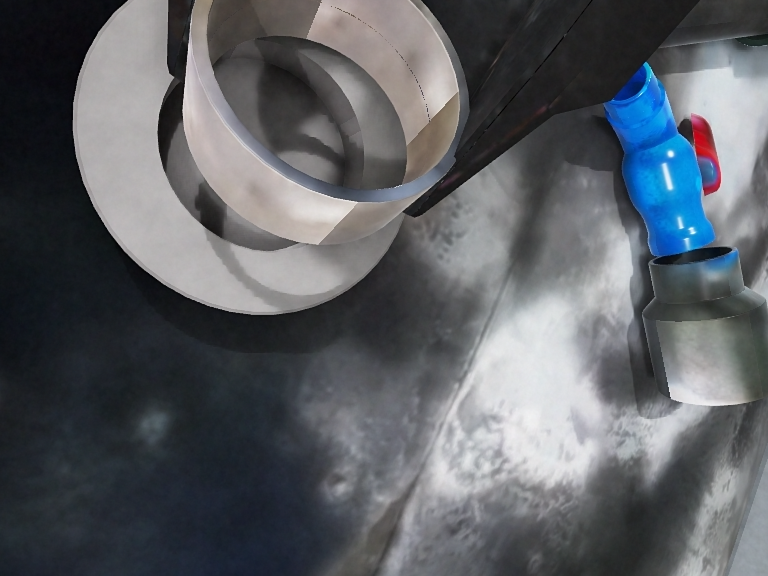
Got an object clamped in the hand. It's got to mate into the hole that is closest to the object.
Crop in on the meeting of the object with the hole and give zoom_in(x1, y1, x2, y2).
zoom_in(80, 0, 520, 440)
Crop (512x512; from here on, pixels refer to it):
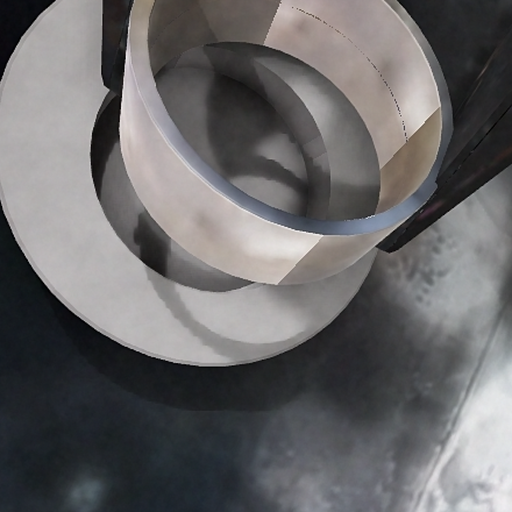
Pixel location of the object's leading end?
x=268, y=153
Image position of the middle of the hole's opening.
x=222, y=172
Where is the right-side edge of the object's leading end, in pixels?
x=389, y=165
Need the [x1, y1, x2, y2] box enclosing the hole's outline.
[90, 45, 330, 292]
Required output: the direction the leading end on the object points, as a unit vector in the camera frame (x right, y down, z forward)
[-0.42, 0.23, 0.88]
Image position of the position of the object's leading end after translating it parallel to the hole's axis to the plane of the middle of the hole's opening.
x=230, y=178
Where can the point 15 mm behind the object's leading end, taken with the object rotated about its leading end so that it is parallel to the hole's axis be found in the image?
x=306, y=129
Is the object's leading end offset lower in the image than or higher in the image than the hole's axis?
lower
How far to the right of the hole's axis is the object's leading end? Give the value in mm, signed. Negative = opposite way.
+1.5
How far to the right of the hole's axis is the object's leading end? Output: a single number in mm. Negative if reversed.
+1.5
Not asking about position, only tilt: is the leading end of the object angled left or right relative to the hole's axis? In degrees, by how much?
right, 2°
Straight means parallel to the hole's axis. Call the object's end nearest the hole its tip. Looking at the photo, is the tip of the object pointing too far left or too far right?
It's pointing too far right.
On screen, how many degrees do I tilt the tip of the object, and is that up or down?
17°, up
